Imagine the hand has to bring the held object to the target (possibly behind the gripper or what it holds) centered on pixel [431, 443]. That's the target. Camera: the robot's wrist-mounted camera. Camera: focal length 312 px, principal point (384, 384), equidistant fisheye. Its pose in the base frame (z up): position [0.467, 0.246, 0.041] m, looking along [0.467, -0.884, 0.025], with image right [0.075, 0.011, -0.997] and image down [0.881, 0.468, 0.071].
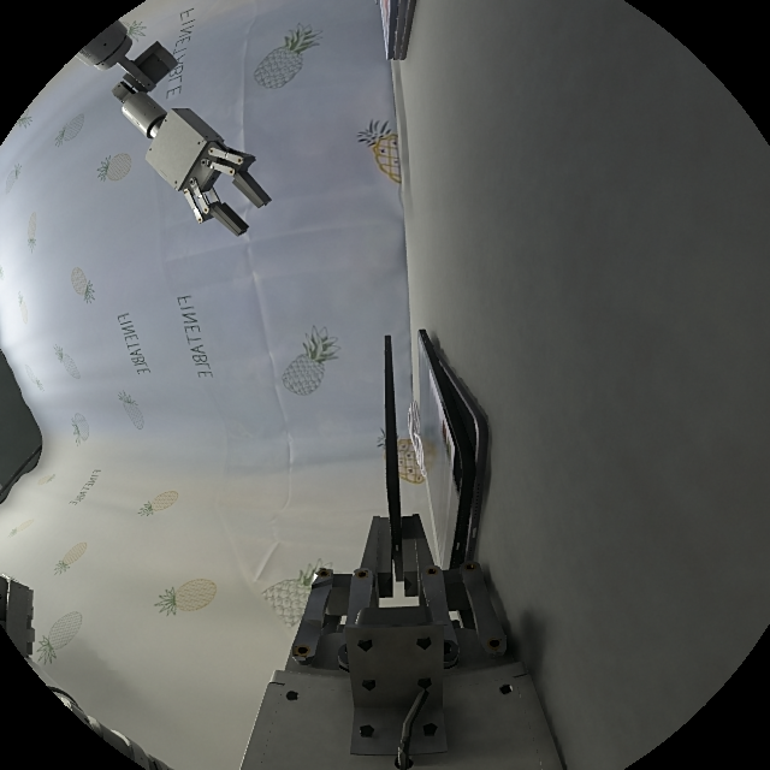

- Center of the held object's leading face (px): (397, 447)
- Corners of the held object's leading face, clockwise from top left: (390, 331), (396, 434), (399, 478), (404, 586)
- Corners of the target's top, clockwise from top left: (417, 325), (463, 463), (444, 593), (420, 436)
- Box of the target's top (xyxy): [417, 325, 463, 593]
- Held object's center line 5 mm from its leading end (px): (391, 447)
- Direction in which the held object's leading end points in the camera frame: [1.00, -0.06, -0.03]
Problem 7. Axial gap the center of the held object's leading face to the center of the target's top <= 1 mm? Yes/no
No
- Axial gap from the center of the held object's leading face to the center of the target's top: 27.4 mm
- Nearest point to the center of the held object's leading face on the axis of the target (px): (397, 446)
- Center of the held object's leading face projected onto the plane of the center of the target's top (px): (429, 444)
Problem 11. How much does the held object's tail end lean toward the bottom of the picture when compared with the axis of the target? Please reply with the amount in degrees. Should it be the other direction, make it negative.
-0.8
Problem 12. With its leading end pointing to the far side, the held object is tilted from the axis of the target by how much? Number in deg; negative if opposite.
0.0
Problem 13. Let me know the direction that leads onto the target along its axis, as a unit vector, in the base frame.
[0.00, 0.00, -1.00]
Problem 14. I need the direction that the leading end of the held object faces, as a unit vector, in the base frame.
[0.01, 0.01, -1.00]
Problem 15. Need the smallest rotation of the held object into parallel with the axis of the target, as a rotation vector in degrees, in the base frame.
[0, 1, 0]
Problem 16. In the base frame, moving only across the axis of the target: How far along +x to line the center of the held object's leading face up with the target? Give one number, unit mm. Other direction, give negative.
-10.9
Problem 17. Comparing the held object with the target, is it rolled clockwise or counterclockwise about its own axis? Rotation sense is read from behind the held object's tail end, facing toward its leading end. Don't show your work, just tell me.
Clockwise
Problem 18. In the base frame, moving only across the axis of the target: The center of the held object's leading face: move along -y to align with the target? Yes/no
No
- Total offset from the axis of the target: 16.5 mm
